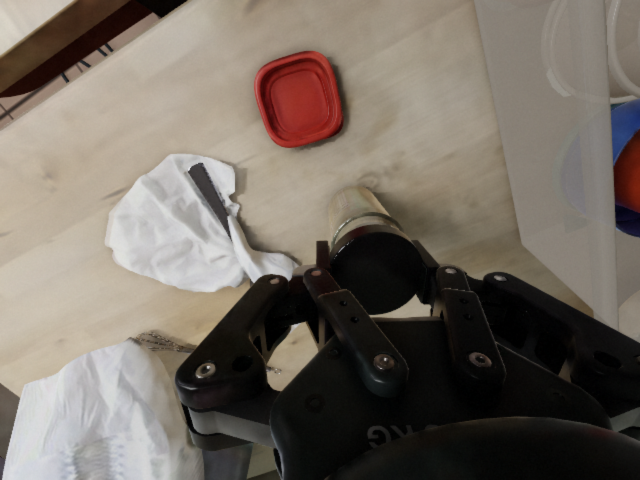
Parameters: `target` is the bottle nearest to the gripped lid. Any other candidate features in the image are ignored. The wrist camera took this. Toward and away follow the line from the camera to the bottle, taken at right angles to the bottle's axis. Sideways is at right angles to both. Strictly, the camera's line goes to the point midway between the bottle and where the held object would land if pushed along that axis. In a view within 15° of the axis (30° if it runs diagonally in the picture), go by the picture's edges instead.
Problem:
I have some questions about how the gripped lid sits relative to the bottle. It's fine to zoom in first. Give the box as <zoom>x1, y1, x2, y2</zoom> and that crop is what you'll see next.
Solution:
<zoom>280, 180, 450, 350</zoom>
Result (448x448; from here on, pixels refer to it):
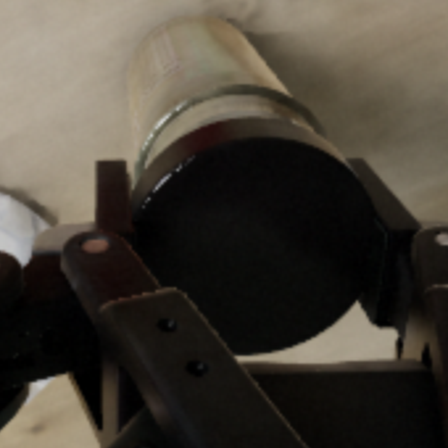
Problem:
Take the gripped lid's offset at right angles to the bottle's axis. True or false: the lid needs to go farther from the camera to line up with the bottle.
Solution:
True
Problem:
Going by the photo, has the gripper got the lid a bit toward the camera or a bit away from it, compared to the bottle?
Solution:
A bit toward the camera, 5 mm.
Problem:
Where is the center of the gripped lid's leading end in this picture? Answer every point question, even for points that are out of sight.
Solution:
[242, 227]
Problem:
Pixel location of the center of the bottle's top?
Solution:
[241, 199]
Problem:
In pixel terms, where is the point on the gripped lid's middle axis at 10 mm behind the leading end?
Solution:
[251, 252]
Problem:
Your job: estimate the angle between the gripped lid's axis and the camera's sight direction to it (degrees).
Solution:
31.0°
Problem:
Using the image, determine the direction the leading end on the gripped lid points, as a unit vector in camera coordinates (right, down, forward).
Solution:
[-0.01, -0.40, 0.92]
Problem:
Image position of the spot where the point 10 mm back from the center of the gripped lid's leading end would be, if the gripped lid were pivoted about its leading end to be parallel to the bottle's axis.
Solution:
[252, 251]
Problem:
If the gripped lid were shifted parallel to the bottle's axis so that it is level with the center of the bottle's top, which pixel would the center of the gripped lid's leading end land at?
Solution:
[226, 185]
